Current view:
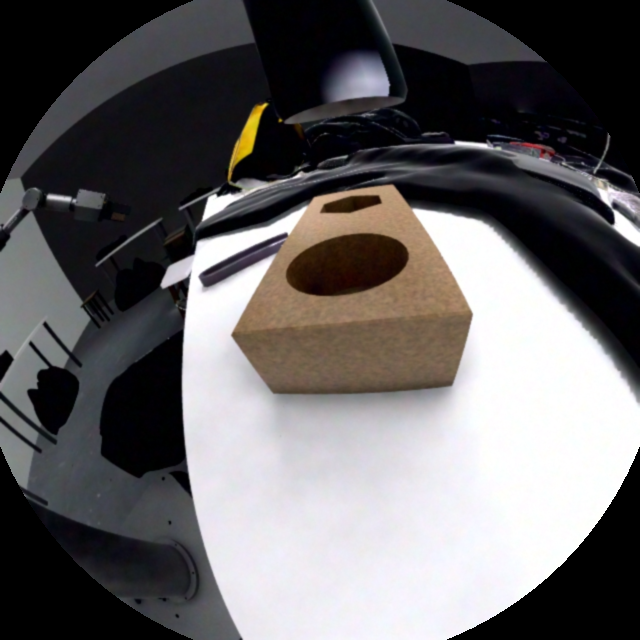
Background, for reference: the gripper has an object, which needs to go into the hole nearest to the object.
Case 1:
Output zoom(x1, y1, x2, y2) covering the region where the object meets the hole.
zoom(150, 20, 500, 370)
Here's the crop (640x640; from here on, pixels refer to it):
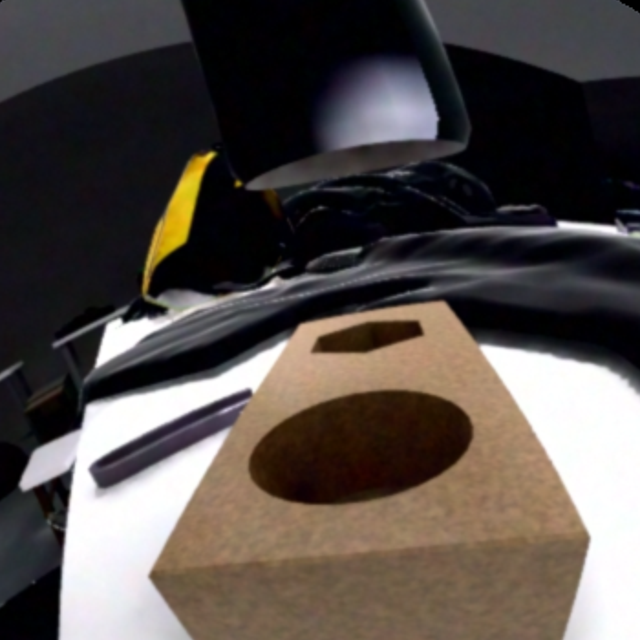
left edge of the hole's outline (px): (249, 456)
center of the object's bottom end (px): (354, 163)
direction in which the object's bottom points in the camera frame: [0.25, 0.72, 0.65]
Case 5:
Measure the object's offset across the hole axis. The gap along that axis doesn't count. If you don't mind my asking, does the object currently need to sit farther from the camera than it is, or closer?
closer
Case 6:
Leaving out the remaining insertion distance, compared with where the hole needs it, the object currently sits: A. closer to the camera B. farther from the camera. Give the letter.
B
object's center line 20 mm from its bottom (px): (324, 67)
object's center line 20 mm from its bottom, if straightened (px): (325, 67)
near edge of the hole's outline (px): (361, 502)
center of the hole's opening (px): (357, 435)
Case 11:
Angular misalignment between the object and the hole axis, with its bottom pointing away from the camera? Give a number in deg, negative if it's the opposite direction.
1
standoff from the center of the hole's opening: 49 mm
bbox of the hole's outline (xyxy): [249, 389, 473, 504]
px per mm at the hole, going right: 5.3
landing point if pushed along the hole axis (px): (406, 407)
